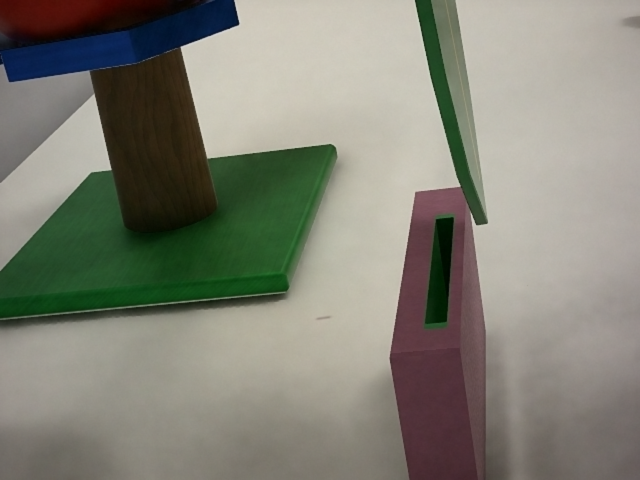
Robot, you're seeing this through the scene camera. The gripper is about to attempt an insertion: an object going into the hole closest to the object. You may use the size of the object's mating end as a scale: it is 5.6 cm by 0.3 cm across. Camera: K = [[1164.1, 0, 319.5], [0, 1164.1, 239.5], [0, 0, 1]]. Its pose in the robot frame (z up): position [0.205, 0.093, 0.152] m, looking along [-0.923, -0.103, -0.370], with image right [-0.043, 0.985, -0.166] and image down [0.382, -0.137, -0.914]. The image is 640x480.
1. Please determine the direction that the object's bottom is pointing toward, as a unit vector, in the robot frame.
[-0.06, 0.06, -1.00]
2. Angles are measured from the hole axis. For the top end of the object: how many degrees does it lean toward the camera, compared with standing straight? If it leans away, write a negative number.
+3.7°
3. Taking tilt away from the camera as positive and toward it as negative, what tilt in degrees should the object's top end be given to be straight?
+3.7°
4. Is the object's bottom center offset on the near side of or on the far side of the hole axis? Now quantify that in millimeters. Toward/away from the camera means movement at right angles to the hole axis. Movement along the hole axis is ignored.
Far side, 20.4 mm
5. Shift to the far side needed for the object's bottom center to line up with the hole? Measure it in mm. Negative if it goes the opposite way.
-20.4
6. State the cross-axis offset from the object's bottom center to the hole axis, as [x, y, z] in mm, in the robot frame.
[20.2, -11.2, 0.0]
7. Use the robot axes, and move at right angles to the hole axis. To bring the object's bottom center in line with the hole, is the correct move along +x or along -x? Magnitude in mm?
+x, 20.2 mm
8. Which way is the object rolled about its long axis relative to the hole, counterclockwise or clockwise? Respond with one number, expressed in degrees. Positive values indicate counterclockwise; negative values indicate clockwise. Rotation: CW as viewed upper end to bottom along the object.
0.2
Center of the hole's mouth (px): (440, 265)
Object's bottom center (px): (482, 224)
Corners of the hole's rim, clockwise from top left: (435, 218), (453, 217), (446, 322), (424, 324)
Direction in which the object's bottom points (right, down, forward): [0.23, 0.88, 0.42]
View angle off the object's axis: 64.1 degrees
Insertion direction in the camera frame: [0.17, 0.91, 0.37]
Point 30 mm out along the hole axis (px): (423, 140)
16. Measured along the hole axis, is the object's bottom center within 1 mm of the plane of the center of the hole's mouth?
Yes
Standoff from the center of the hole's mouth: 0.3 mm
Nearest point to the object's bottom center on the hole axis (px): (440, 264)
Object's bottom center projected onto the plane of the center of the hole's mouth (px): (482, 225)
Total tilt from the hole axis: 5.1 degrees
